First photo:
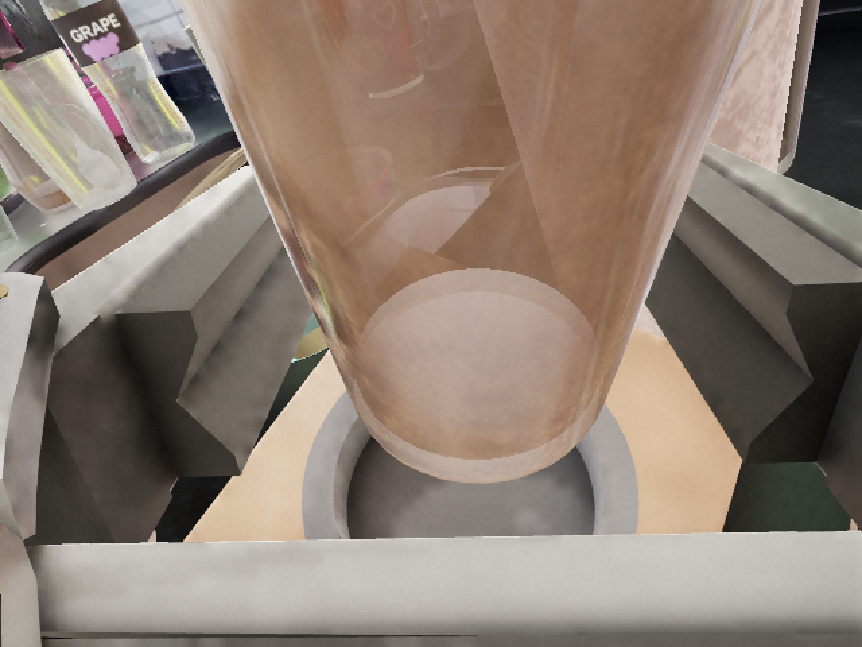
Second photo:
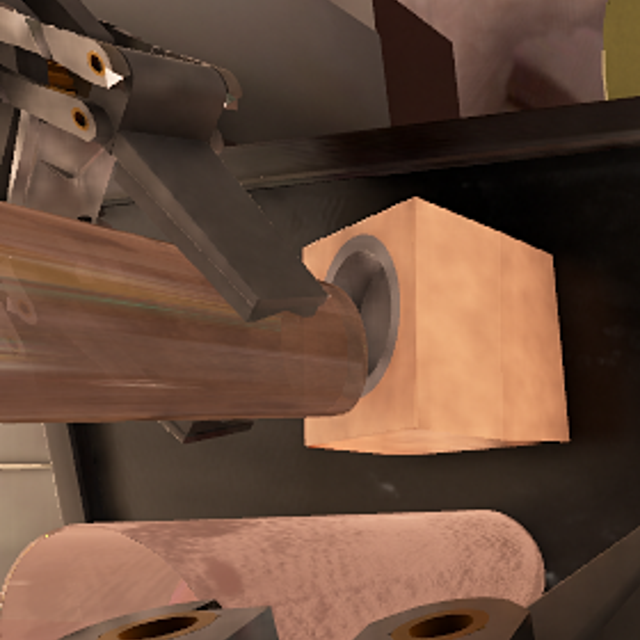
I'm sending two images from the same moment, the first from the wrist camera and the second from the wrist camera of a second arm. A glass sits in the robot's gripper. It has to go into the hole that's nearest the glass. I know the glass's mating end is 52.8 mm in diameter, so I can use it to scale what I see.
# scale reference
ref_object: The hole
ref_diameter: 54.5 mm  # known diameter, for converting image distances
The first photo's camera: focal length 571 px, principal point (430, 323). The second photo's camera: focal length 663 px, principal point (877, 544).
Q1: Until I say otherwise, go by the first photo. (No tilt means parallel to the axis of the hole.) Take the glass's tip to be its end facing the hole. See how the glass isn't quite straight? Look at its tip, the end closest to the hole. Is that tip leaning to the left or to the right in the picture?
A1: Left
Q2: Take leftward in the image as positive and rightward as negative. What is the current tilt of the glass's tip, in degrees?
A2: 1.8°
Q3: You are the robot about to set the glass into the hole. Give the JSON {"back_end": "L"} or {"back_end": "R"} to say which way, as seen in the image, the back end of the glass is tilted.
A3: {"back_end": "R"}
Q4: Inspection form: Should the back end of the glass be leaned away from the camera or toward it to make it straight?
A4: The back end should be leaned 7.1° toward the camera.
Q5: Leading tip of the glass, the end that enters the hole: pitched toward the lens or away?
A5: Toward the lens
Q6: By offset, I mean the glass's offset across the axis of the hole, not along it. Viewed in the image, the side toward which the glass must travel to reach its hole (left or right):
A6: Left
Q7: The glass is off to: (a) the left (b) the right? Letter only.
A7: b
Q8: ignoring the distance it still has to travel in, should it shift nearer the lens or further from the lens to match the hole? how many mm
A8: nearer the lens, 18 mm
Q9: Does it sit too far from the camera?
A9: Yes.
